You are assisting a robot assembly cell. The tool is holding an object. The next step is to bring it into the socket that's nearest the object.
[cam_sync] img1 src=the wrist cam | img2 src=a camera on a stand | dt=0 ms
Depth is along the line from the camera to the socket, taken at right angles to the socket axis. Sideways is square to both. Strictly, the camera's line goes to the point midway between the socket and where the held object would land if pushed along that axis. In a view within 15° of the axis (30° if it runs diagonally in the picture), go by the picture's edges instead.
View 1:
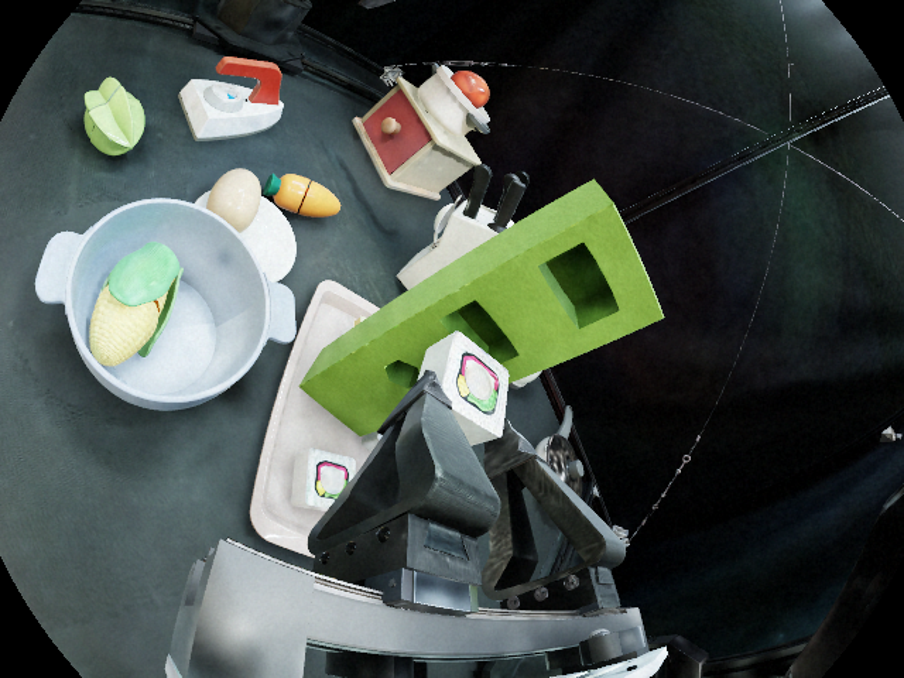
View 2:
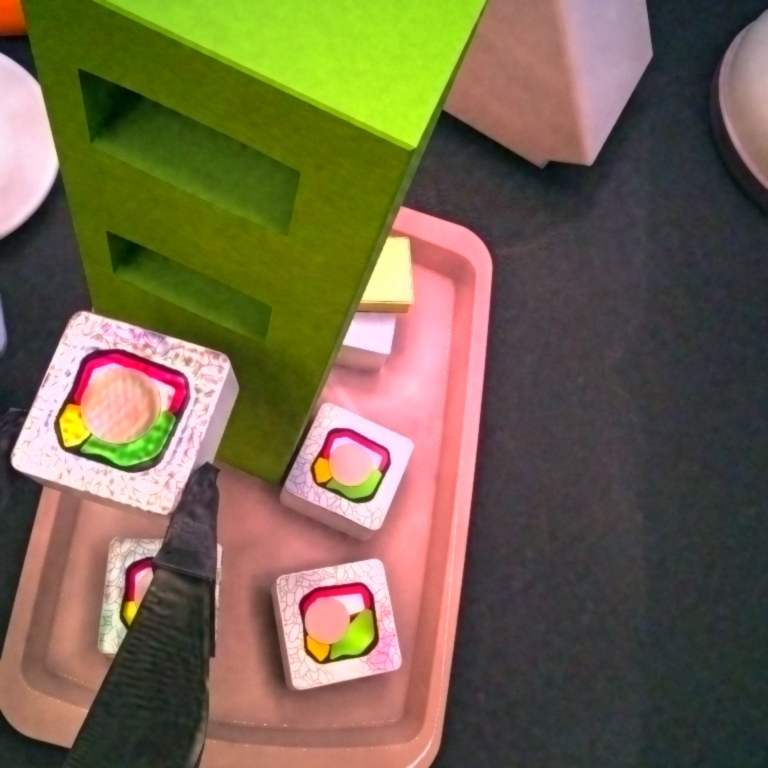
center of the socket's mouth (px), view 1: (480,337)
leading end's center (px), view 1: (469,358)
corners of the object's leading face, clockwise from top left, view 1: (428,346), (456,328), (509,370), (479,383)
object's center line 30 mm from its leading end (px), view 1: (458,411)
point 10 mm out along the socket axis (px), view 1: (478,350)
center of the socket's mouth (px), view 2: (189,290)
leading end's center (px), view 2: (162,345)
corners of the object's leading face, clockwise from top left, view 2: (76,306), (231,355), (240,381), (98,336)
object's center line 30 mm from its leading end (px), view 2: (112,468)
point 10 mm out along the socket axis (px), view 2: (169,326)
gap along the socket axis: 13.5 mm
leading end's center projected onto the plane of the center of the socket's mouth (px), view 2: (188,297)
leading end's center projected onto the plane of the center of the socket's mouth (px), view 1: (472,340)
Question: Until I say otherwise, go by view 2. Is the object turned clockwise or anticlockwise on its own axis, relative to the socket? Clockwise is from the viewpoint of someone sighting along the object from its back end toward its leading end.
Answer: anticlockwise
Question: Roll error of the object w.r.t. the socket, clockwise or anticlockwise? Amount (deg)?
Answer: anticlockwise, 7°
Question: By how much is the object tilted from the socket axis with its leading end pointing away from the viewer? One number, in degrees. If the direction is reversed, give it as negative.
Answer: -4
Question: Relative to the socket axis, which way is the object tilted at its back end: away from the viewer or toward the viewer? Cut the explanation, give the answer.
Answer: away
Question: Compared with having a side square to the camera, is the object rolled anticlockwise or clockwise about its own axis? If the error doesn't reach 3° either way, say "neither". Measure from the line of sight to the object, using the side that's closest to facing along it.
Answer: anticlockwise
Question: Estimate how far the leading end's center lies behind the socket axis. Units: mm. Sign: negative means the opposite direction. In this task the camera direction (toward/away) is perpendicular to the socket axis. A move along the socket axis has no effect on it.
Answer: 4.5
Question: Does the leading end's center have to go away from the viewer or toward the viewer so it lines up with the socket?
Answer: toward
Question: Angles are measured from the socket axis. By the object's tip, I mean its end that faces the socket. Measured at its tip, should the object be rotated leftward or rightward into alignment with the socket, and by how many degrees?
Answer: Rightward, 7°
